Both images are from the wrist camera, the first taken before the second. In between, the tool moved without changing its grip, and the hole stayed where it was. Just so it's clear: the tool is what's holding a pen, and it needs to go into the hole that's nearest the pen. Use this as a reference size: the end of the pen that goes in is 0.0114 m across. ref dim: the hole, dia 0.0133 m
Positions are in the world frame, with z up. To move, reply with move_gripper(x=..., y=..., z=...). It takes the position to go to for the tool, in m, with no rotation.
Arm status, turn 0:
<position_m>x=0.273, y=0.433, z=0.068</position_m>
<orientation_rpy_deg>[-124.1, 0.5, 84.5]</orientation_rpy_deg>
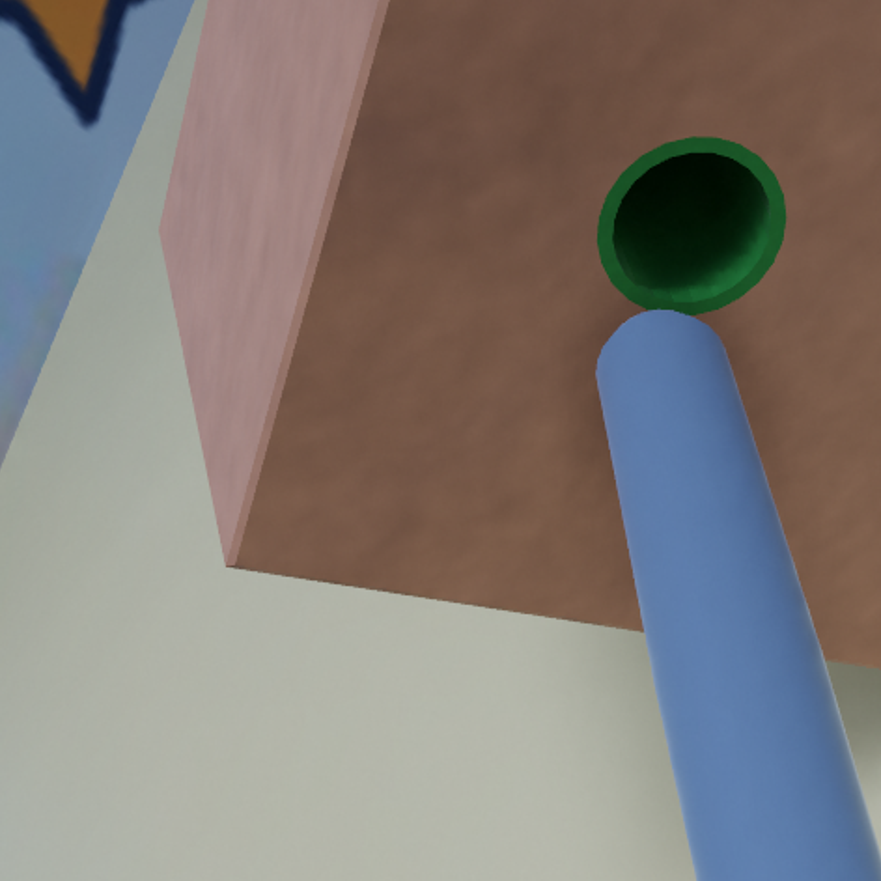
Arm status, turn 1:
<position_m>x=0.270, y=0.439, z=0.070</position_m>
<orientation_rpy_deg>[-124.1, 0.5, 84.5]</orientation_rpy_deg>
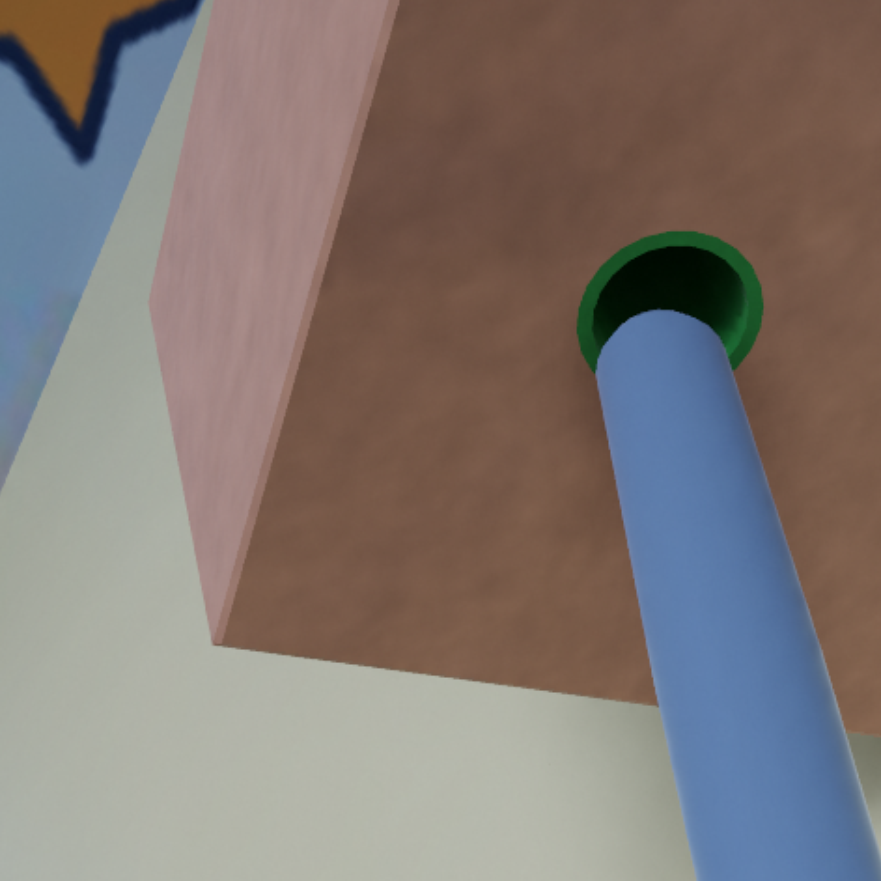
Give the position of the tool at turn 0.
x=0.273, y=0.433, z=0.068
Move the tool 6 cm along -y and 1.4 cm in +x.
move_gripper(x=0.284, y=0.379, z=0.070)
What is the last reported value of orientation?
[-124.1, 0.5, 84.5]
